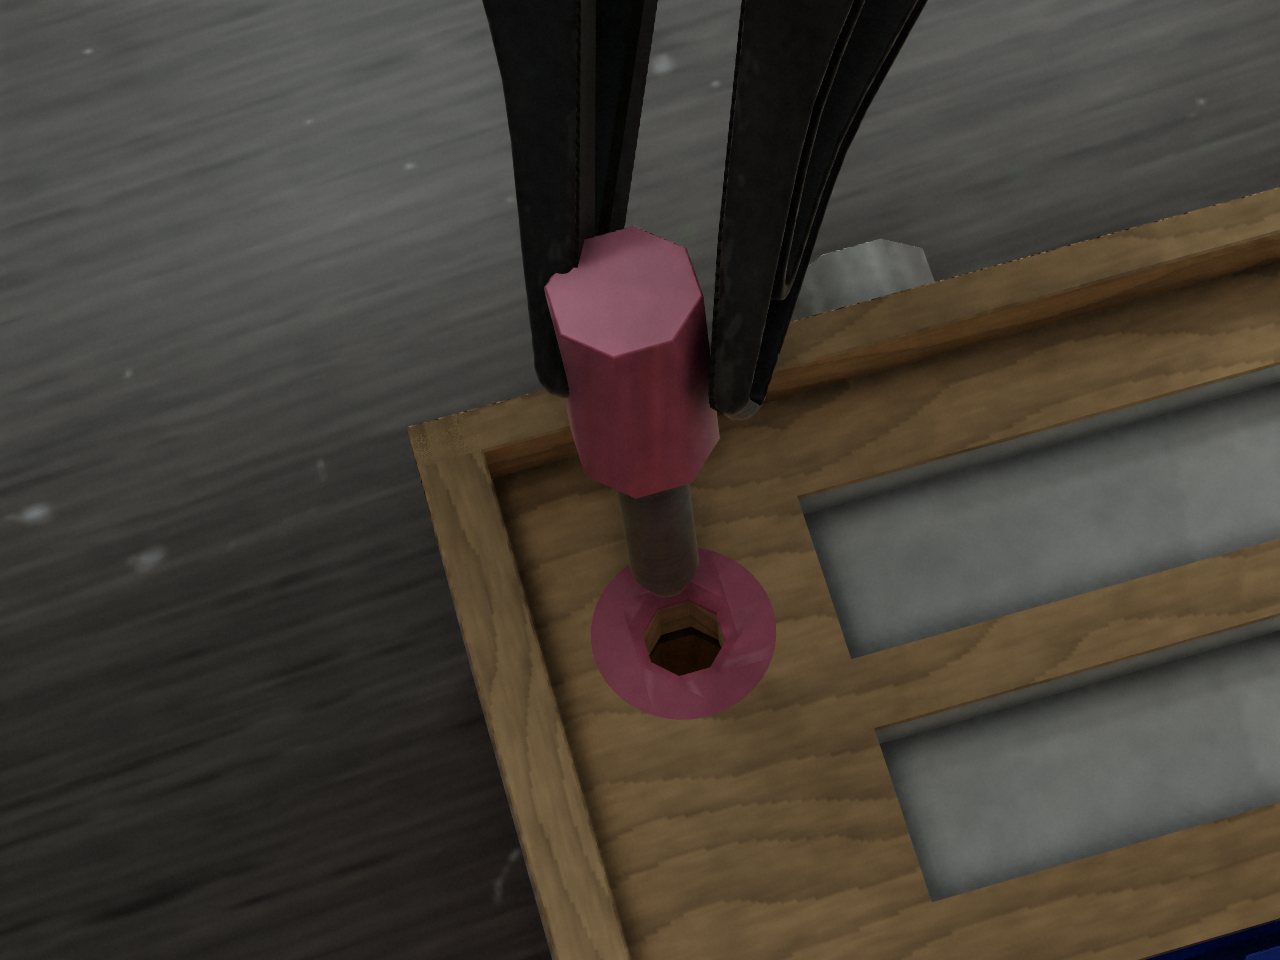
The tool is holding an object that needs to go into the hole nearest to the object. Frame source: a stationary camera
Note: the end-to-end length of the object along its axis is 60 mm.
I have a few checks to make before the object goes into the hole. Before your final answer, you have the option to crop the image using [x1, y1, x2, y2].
[500, 430, 830, 760]
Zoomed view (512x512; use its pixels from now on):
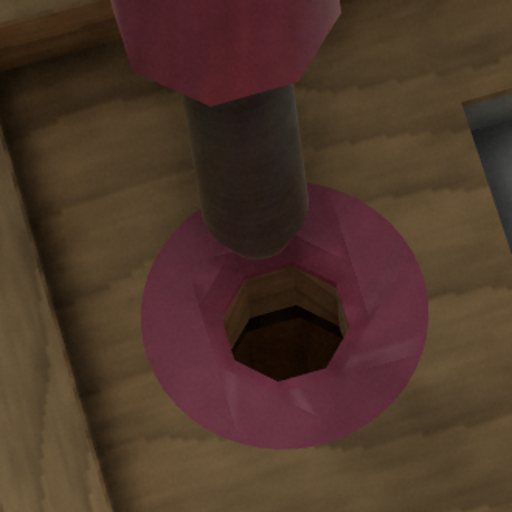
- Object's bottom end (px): [258, 230]
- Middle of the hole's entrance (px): [284, 314]
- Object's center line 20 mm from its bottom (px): [238, 95]
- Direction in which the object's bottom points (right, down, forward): [0.08, 0.51, 0.86]
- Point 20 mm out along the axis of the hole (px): [273, 212]
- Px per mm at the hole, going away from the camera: 12.2
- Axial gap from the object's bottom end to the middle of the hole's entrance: 11 mm
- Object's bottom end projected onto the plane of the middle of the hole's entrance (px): [264, 285]
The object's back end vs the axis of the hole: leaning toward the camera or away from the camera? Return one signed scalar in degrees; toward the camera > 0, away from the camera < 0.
-6
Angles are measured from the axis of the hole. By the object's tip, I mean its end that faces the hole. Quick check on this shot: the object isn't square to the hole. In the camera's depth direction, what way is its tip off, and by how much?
Toward the camera, 6°
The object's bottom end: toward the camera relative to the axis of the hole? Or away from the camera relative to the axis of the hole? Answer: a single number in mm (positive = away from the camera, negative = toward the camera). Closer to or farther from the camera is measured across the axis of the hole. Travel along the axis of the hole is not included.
3
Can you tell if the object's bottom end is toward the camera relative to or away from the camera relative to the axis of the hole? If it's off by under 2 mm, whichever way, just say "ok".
Away
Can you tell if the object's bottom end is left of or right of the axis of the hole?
Left
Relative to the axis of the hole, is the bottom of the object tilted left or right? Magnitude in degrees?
1° right
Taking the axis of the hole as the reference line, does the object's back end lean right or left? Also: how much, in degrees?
1° left
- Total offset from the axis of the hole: 3 mm
